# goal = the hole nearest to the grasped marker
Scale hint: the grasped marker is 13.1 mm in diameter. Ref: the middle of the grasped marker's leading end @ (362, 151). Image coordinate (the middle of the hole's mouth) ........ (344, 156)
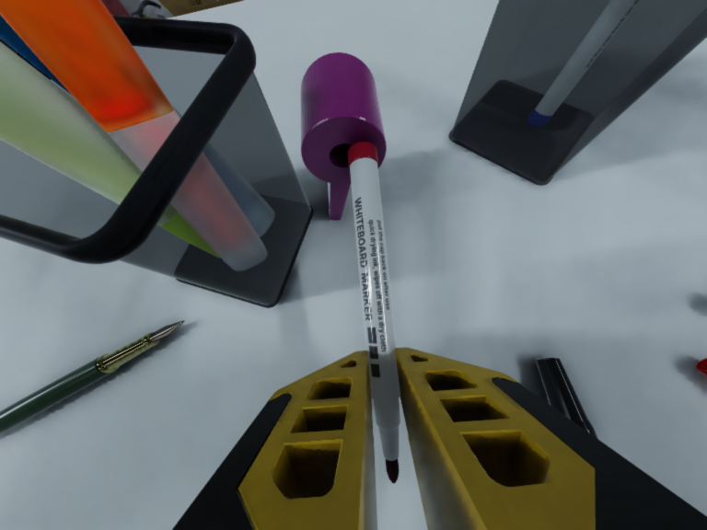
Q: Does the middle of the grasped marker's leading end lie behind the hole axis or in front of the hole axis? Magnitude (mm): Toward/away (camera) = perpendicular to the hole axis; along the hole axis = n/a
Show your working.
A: Leading end at (362, 151), hole at (344, 156)
Gap along the axis ≈ 1.9 mm
Pushed straight in, it lands at (361, 147)
Its miss has a component of 6.1 px toward the viewer
Scale that way ≈ 1.75 px/mm
Offset = 6.1 / 1.75 = 3.5 mm
Final answer: 3.5 mm in front
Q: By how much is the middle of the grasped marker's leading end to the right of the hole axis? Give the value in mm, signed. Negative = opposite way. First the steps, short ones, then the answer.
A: Leading end at (362, 151), hole at (344, 156)
Gap along the axis ≈ 1.9 mm
Pushed straight in, it lands at (361, 147)
Its miss has a component of 18.0 px to the right
Scale that way ≈ 2.18 px/mm
Offset = 18.0 / 2.18 = 8.3 mm
Final answer: 8.3
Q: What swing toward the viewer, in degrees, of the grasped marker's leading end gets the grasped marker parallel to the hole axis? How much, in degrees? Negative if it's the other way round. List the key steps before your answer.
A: Leading end at (362, 151)
50 mm back along its center line: (372, 260)
If it were straight, that would be at (375, 254)
The difference has a component of 8.4 px away from the viewer
At about 0.91 px/mm, that's 8.4 / 0.91 = 9.2 mm
Its rear end leans asin(9.2 / 50) = 11° that way, so its leading end points toward the viewer
Final answer: -11
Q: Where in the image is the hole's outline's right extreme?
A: (359, 154)
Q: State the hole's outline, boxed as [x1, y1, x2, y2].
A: [329, 143, 359, 167]
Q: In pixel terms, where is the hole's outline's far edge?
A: (346, 167)
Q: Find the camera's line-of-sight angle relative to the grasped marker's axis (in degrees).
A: 54
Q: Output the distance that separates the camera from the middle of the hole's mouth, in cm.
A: 11.6 cm
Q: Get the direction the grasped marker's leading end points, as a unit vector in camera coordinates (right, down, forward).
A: [-0.08, -0.98, 0.15]
